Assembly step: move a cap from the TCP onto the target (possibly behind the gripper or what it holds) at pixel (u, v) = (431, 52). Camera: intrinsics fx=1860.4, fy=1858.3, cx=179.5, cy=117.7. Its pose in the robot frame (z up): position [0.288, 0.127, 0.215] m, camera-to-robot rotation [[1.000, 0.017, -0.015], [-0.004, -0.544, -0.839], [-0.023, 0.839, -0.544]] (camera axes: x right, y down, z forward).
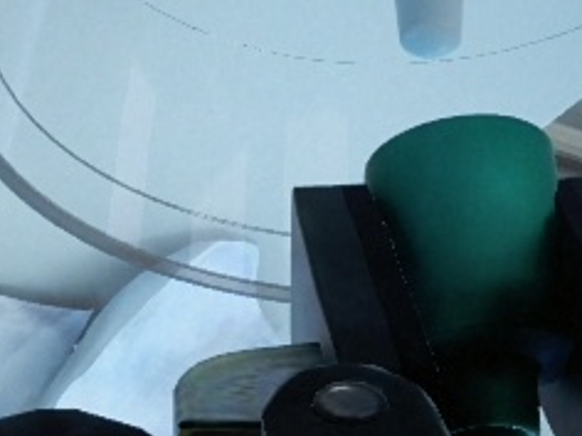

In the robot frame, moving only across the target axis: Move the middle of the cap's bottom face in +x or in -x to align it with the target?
-x
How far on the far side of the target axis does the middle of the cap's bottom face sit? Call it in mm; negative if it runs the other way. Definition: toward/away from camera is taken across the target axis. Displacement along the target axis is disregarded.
-0.1
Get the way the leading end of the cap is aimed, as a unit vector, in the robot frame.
[-0.03, 0.07, -1.00]
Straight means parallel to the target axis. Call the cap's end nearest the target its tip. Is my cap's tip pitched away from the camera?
No.
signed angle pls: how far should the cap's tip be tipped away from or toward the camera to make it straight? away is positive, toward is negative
+4.5°
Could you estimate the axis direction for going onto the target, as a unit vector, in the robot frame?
[0.00, 0.00, -1.00]
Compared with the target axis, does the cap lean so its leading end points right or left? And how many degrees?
Left, 1.0°
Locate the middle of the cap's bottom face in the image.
[456, 155]
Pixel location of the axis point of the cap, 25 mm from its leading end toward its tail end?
[478, 414]
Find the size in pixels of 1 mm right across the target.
10.6
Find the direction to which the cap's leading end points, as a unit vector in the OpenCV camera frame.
[-0.01, -0.88, 0.48]
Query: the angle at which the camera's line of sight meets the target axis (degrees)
55.2°
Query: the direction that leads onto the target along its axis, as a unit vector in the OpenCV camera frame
[0.02, -0.84, 0.54]
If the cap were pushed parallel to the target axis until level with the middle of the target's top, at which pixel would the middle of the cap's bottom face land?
[449, 51]
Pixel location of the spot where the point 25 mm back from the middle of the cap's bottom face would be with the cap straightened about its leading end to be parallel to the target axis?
[473, 406]
